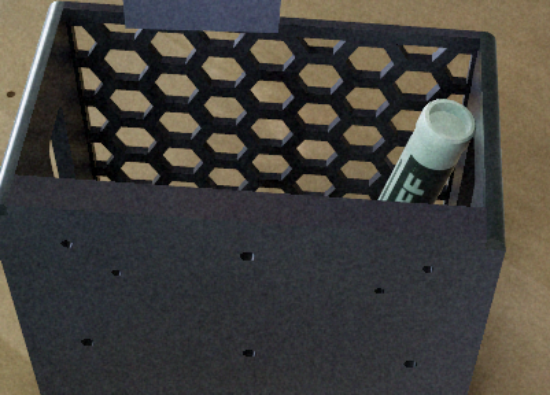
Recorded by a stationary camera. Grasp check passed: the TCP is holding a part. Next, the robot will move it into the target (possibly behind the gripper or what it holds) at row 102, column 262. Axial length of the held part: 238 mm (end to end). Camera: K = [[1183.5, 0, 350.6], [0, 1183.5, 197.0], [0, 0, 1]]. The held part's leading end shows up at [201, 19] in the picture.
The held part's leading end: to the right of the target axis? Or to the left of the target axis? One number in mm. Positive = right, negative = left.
-16.2

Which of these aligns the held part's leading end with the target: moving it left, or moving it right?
Right

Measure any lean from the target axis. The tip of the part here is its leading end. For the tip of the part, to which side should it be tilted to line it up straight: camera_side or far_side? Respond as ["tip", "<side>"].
["tip", "camera_side"]

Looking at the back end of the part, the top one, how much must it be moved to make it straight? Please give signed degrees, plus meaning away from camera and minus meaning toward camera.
+2°

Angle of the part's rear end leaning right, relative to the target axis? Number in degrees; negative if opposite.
0

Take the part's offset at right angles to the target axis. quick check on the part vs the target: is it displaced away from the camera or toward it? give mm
away from the camera, 12.6 mm

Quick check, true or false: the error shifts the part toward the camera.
False

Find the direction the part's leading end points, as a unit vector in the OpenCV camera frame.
[-0.07, 0.61, 0.79]

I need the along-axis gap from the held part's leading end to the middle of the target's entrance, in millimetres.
20.0 mm

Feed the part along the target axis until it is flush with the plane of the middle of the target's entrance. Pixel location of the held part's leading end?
[204, 71]
